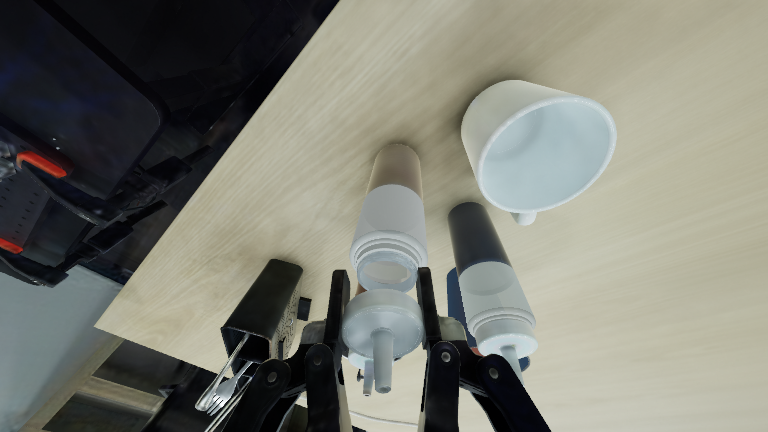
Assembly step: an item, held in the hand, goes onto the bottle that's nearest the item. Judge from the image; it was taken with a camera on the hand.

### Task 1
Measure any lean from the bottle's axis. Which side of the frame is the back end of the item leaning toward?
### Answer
Right
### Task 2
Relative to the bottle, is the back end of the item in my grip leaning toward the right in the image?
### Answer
Yes
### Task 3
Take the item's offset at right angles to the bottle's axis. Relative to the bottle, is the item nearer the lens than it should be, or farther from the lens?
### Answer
Farther
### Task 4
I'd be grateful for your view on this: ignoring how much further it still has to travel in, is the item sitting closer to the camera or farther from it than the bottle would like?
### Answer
farther
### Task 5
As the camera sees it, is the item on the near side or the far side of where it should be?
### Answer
the far side
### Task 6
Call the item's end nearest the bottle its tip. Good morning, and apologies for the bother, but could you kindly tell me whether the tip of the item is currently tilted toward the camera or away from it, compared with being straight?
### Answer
Away
